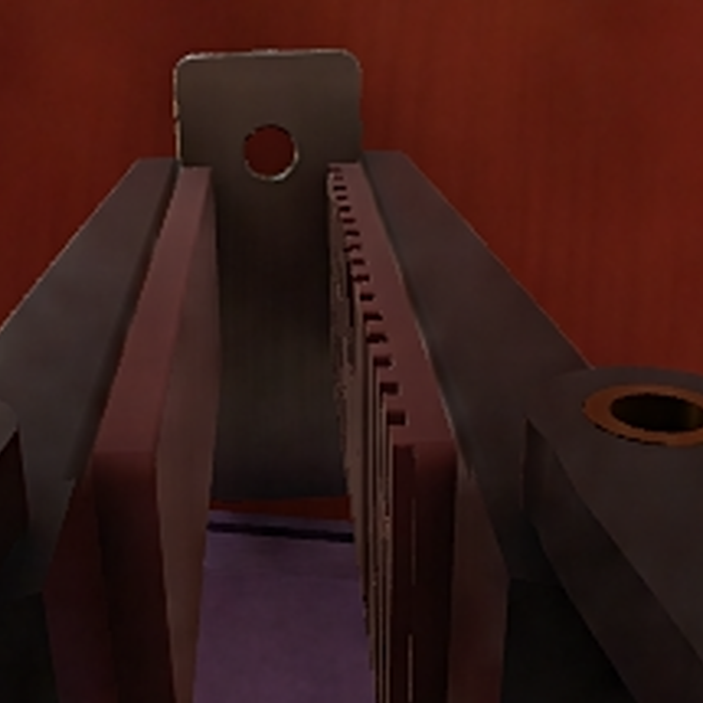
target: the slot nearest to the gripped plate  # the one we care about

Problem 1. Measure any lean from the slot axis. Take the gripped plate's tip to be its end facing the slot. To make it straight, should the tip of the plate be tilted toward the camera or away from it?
The tip should be tilted 4° toward the camera.

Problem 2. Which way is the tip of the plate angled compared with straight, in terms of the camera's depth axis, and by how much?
Away from the camera, 4°

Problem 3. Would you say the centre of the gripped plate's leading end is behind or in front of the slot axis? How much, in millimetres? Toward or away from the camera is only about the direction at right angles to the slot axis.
Behind, 5.1 mm

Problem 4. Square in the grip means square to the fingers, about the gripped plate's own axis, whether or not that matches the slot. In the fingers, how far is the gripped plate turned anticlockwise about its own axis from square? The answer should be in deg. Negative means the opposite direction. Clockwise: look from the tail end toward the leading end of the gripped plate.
2

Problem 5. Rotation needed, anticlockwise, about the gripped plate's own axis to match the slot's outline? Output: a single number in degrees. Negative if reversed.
-12

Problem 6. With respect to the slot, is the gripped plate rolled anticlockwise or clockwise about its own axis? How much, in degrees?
Anticlockwise, 12°

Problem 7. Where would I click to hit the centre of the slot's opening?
(287, 532)

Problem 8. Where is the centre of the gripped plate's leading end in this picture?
(282, 498)

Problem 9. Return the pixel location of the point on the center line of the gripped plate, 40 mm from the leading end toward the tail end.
(268, 131)

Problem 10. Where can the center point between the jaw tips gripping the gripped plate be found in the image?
(273, 273)

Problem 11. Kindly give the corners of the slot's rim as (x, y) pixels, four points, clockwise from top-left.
(201, 520), (379, 535), (376, 545), (195, 530)

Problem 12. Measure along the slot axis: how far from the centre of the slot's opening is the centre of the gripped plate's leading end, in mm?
1.9 mm

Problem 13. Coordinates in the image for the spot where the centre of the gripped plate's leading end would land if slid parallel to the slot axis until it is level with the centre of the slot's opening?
(282, 514)

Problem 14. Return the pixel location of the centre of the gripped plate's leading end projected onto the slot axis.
(287, 516)
